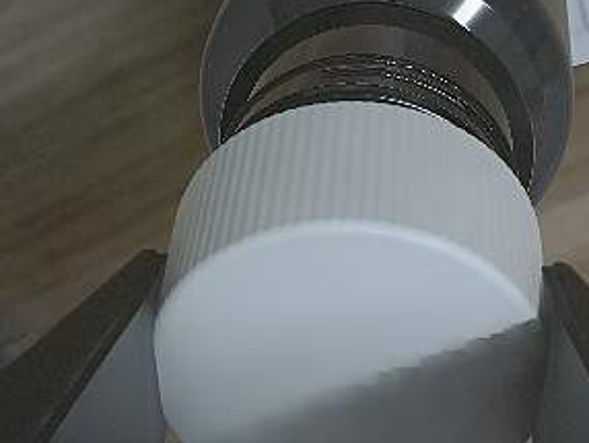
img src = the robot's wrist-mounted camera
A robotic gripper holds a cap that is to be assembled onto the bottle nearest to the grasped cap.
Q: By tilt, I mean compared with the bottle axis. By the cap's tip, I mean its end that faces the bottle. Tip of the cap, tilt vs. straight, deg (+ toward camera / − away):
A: 6°
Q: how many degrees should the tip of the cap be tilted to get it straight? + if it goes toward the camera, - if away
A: -6°
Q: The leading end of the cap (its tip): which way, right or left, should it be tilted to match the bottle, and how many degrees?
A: Right, 5°
